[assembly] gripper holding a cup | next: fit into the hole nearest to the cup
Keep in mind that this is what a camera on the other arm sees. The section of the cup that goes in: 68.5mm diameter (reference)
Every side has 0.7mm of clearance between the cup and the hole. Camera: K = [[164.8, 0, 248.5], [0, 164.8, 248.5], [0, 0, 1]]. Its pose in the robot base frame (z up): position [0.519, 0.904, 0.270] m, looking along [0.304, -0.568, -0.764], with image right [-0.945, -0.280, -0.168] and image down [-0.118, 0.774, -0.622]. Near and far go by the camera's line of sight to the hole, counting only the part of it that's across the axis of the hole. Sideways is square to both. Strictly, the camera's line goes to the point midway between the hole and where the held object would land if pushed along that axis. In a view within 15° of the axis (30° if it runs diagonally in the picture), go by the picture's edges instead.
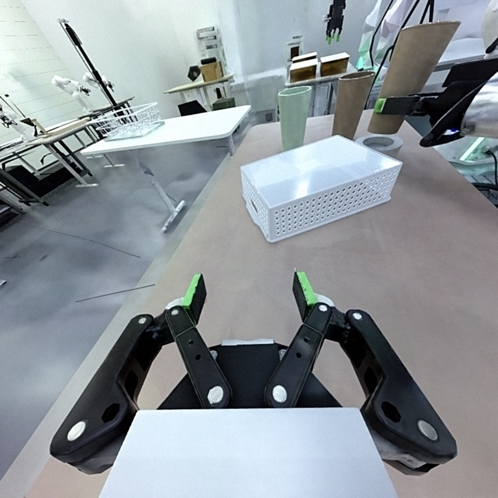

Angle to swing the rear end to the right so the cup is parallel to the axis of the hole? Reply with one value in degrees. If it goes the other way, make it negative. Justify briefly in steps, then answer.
Bottom at [381, 131]
50 mm back along its center line: [393, 105]
If it were straight, that would be at [391, 106]
The difference has a component of 1.9 px to the right
At about 0.53 px/mm, that's 1.9 / 0.53 = 3.6 mm
Its rear end leans asin(3.6 / 50) = 4° that way, so its bottom points to the left
So: -4

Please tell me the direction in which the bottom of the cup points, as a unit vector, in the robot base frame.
[0.11, 0.13, -0.99]

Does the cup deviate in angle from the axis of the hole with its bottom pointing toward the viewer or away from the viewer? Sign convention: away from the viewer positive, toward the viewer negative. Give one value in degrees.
-9

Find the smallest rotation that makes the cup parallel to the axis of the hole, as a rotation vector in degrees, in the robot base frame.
[-7, 6, 0]

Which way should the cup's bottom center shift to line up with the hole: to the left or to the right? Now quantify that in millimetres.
Unclear from this view: somewhere between 8.0 mm left and 2.0 mm right. I'd look again from closer, or from another side.
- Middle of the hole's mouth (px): [377, 141]
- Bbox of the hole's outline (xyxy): [362, 136, 394, 147]
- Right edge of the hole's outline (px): [394, 142]
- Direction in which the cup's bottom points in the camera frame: [0.03, 0.70, 0.71]
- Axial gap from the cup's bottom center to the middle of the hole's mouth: 23.3 mm
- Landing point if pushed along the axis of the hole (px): [377, 142]
